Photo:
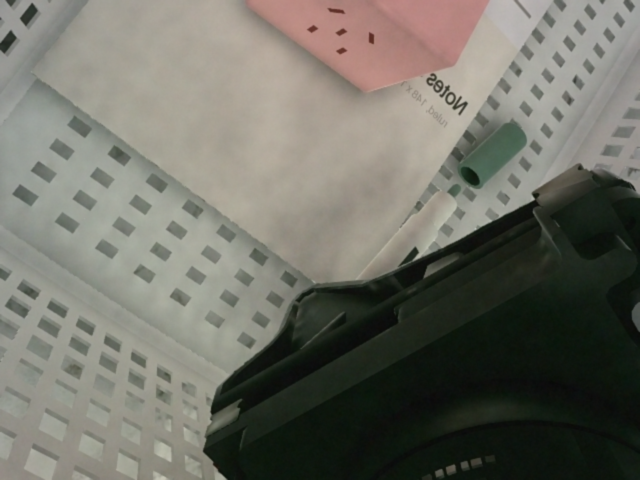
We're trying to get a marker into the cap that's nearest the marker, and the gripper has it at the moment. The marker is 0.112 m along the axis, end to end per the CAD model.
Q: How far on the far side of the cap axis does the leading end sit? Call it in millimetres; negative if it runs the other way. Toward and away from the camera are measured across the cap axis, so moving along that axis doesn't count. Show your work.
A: Leading end at [458, 186], cap at [470, 176]
Gap along the axis ≈ 16.7 mm
Pushed straight in, it lands at [486, 160]
Its miss has a component of 22.7 px closer to the camera
Scale that way ≈ 1.31 px/mm
Offset = 22.7 / 1.31 = 17.3 mm
Answer: -17.3

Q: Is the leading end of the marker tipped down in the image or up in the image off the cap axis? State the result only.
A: Up

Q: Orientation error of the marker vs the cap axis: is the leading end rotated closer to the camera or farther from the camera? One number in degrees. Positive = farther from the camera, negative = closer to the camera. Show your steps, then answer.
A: If it were straight, the marker would be seen about 61° from end-on
It's seen about 56° from end-on
Its rear end leans 61 - 56 = 5° closer to the camera, so its leading end points farther from the camera
Answer: 5

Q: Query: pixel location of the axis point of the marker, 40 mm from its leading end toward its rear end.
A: [397, 257]

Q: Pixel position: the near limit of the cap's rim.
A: [474, 171]

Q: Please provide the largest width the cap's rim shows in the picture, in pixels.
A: 24 px

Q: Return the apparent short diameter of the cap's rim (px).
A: 12 px

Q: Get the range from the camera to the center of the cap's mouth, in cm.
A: 25.7 cm

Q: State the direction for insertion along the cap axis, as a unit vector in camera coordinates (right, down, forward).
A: [0.72, -0.64, 0.27]

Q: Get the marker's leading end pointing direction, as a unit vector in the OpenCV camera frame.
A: [0.64, -0.68, 0.37]

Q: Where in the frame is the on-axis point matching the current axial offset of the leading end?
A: [443, 200]

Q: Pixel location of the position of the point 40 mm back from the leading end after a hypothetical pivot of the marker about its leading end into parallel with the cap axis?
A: [387, 252]
